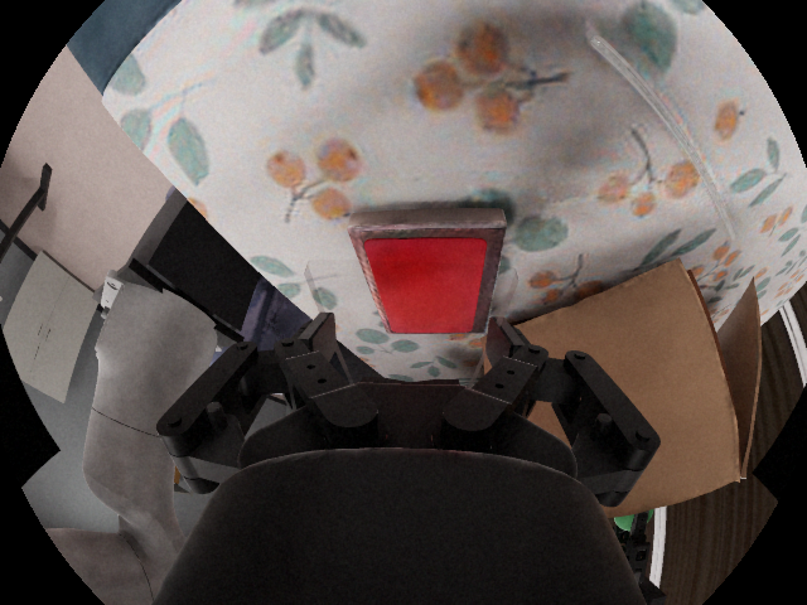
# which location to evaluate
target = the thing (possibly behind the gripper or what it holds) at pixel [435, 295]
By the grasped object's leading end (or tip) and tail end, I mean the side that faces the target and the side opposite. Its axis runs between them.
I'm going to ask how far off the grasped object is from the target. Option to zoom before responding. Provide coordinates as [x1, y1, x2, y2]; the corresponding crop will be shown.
[170, 120, 530, 480]
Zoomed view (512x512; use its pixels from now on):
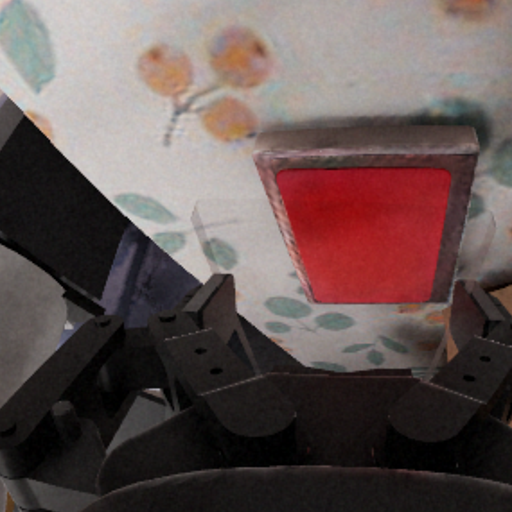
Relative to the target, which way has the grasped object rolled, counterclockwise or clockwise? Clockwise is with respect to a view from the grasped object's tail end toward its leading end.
clockwise
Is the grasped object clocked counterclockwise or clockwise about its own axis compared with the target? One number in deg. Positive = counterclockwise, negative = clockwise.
-5.7
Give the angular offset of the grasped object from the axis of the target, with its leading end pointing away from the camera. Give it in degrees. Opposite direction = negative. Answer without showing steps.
5.3
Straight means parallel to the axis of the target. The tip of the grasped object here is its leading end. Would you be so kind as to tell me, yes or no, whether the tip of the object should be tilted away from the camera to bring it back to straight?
No
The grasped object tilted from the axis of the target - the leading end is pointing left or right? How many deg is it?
left, 1.1°
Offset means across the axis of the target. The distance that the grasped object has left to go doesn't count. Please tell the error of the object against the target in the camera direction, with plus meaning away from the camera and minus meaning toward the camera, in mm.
-15.0 mm
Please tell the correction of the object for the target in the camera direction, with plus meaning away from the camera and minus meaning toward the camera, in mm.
+15.0 mm
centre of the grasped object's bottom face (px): [345, 319]
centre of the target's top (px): [378, 250]
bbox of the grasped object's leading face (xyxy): [194, 199, 506, 378]
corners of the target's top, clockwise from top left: [264, 161], [486, 156], [445, 304], [313, 305]
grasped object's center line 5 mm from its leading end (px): [345, 331]
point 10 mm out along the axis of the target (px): [378, 268]
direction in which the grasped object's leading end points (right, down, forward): [0.04, -0.80, 0.60]
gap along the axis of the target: 41.4 mm
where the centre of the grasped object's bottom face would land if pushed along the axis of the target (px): [349, 231]
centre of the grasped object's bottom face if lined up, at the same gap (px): [378, 334]
